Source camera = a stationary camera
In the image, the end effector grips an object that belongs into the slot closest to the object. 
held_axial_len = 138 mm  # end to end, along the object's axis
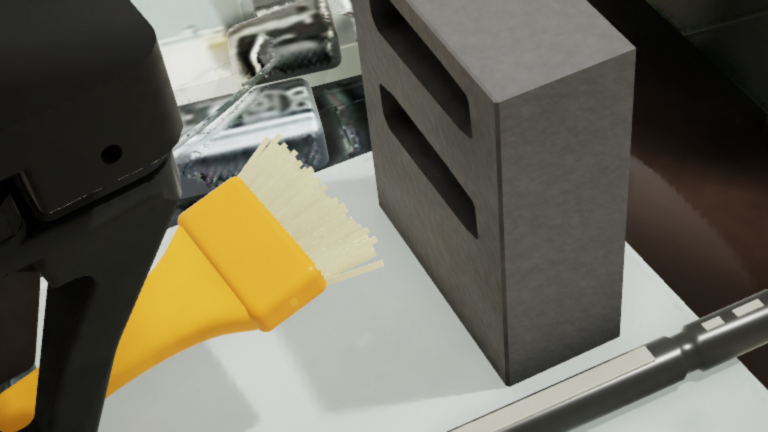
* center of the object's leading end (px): [331, 191]
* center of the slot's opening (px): [426, 158]
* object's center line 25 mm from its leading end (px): [221, 271]
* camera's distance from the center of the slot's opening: 25.4 cm
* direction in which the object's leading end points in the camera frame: [0.79, -0.59, 0.15]
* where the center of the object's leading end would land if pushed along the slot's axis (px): [428, 152]
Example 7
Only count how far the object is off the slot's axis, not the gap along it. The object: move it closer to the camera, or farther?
Farther
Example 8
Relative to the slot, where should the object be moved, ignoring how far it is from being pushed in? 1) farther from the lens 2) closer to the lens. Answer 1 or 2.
1
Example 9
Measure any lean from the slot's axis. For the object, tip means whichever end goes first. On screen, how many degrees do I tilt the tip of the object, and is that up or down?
14°, down
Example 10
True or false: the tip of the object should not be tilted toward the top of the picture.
True
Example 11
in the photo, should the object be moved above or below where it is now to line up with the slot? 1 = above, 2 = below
2
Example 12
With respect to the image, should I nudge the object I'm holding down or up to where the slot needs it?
down
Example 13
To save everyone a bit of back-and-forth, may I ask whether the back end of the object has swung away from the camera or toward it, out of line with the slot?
Away
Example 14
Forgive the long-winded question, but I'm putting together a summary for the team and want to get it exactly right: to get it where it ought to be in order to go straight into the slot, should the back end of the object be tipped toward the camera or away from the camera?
Toward
